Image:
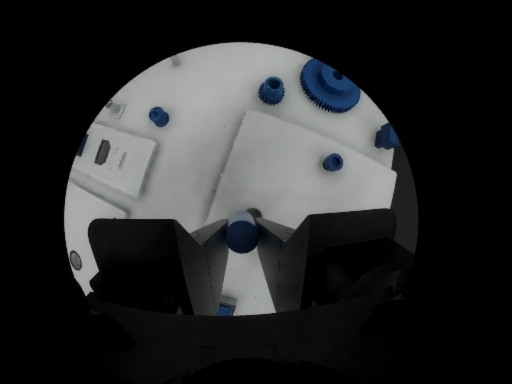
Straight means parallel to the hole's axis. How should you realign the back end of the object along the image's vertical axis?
Tilt it up
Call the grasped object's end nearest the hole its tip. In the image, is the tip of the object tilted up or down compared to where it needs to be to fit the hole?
up
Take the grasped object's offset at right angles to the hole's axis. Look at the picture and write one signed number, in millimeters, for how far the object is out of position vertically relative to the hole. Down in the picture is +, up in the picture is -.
+1.4 mm
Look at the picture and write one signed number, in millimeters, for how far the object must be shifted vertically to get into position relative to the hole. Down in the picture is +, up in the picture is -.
-1.4 mm
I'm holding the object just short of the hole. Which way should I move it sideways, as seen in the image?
Right.
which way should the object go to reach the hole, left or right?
right
